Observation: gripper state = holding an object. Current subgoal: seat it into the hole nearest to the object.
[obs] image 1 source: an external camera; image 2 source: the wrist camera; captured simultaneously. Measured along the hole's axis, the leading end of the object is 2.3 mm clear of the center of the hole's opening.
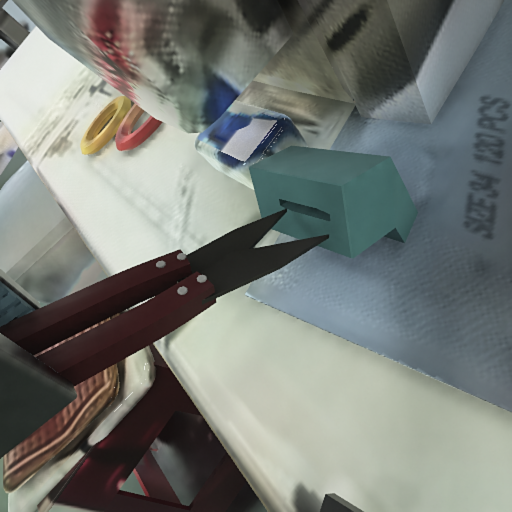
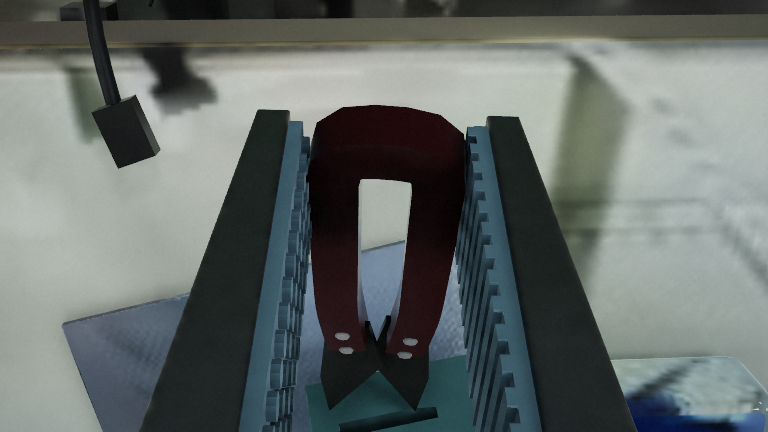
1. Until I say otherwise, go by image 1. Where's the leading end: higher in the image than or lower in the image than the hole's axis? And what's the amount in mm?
4.5 mm lower
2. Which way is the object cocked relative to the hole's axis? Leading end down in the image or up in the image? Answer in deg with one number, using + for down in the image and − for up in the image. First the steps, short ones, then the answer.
Leading end at [306, 222]
50 mm back along its center line: [179, 286]
If it were straight, that would be at [187, 297]
The difference has a component of 13.4 px up in the image
At about 3.38 px/mm, that's 13.4 / 3.38 = 4.0 mm
Its rear end leans asin(4.0 / 50) = 5° that way, so its leading end points down in the image
Answer: 5
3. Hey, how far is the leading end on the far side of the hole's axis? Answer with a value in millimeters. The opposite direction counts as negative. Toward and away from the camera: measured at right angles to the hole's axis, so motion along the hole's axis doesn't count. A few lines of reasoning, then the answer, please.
Image 1: leading end at [306, 222], hole at [303, 209]
Image 2: leading end at [372, 408], hole at [388, 420]
Let g be the gap along the axis, d the offset away from image 1's camera, and s the offset downward in image 1
s ≈ 4.5 mm
In image 1 it looks 1.1 mm out along the axis: 0.82 g + 0.57 d - 0.01 s = 1.1
In image 2 it looks -3.8 mm across the axis (right is positive): 0.78 d - 0.63 s = -3.8
Solving: g = 2.3 mm, d = -1.2 mm
Answer: -1.2
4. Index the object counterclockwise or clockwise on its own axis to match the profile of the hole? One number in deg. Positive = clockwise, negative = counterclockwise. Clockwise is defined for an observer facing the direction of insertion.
-10
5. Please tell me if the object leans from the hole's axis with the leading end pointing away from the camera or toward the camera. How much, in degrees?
1° toward
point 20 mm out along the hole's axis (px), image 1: [260, 235]
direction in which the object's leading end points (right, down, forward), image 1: [0.81, -0.41, 0.42]
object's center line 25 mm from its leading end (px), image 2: [375, 369]
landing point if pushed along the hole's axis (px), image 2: [373, 411]
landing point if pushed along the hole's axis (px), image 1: [311, 219]
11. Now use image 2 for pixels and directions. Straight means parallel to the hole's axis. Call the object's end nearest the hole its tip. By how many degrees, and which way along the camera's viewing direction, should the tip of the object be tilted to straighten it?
3° toward the camera
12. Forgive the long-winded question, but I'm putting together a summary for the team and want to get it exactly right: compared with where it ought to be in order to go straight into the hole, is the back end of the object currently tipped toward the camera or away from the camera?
Toward
